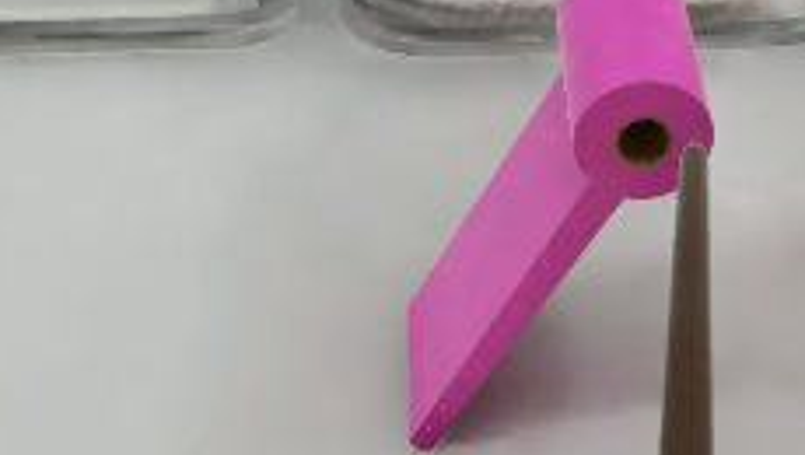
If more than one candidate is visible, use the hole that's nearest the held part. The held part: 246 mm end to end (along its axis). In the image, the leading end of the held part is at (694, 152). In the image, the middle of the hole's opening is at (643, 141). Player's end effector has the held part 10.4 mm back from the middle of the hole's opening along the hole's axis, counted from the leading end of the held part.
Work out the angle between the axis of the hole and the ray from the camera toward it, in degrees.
34
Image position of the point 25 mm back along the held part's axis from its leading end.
(692, 227)
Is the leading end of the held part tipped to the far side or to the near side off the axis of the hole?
far side
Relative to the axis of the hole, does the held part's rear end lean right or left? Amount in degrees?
6° left
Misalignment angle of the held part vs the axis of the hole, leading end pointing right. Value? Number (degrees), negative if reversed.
6
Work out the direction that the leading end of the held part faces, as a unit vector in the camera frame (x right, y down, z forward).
[0.05, -0.49, 0.87]
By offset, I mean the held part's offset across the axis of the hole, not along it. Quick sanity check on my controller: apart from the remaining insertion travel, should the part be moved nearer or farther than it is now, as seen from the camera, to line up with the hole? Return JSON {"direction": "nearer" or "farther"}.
{"direction": "farther"}
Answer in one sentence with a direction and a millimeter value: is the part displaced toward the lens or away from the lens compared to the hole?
It is displaced 3 mm toward the lens.
